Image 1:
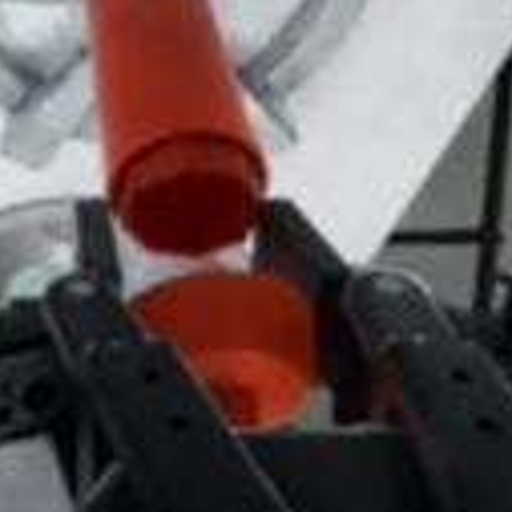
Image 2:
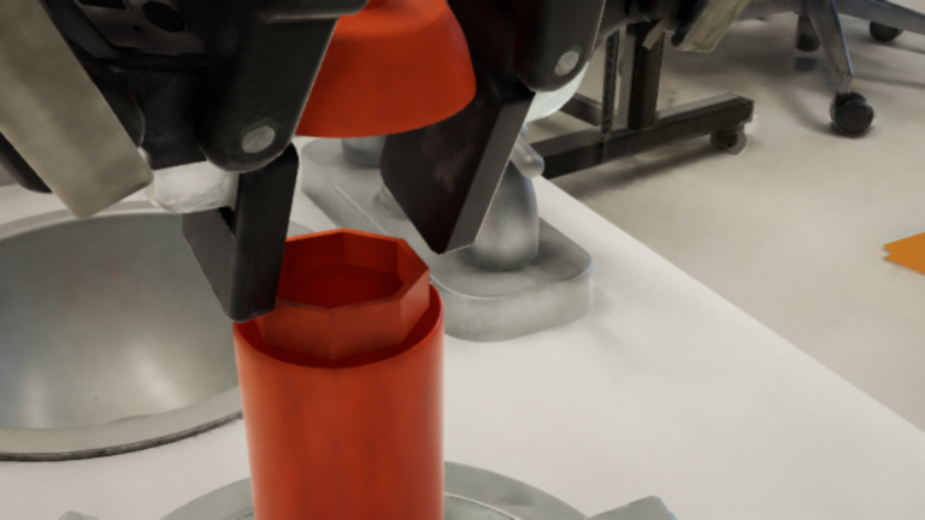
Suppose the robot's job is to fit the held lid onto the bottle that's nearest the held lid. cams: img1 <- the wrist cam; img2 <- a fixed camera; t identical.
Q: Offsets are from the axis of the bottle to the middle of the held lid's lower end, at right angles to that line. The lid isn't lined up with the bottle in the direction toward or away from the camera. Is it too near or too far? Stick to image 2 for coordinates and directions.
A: Too near
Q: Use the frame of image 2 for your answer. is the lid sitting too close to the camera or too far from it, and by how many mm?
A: too close to the camera, 3.9 mm
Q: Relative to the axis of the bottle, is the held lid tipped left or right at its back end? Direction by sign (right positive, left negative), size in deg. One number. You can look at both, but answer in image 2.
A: -1
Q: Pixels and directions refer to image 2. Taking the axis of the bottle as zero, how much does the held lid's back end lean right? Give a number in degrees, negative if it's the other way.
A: -1
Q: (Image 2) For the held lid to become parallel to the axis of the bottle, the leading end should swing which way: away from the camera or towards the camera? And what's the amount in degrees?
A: Towards, 1°
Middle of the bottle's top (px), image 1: [191, 217]
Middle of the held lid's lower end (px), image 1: [207, 330]
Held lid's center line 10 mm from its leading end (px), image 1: [217, 382]
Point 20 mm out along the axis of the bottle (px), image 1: [204, 298]
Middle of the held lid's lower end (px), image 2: [354, 92]
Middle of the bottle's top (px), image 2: [336, 267]
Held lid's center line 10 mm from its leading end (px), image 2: [350, 25]
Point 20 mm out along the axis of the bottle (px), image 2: [330, 151]
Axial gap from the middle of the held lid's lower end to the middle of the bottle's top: 30.5 mm
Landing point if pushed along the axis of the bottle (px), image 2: [360, 278]
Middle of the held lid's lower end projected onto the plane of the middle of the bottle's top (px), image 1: [187, 200]
